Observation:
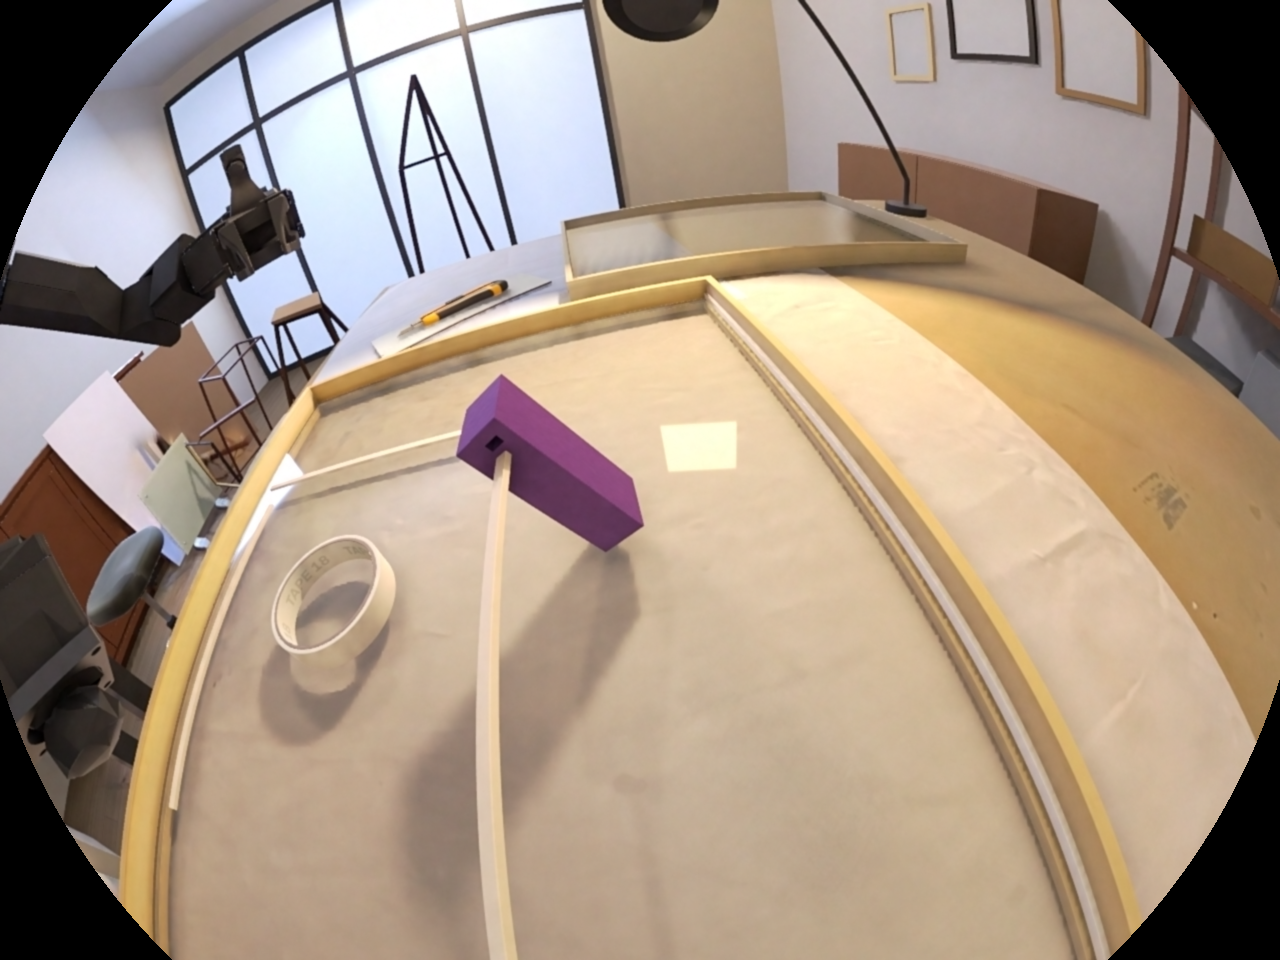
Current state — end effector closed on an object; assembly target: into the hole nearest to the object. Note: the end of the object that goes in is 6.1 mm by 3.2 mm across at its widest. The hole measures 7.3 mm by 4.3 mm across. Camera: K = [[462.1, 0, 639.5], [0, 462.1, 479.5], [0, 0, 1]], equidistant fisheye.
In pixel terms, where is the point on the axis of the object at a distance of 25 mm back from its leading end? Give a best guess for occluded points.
(499, 500)
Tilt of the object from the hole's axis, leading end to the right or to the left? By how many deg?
0.7° right
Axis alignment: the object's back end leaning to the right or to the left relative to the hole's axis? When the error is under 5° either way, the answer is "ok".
ok
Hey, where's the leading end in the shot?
(503, 456)
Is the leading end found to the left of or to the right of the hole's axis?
Right
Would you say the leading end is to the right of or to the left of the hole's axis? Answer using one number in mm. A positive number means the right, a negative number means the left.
4.3
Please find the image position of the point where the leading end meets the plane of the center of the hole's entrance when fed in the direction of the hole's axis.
(504, 454)
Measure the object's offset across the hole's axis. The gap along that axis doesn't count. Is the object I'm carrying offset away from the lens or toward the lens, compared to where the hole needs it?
It's offset away from the lens.
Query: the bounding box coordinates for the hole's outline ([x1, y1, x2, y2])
[484, 434, 504, 452]
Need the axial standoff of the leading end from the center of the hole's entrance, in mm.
1.4
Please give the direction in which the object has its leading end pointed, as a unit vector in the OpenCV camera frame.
[-0.16, -0.66, 0.74]
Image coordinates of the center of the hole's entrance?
(494, 443)
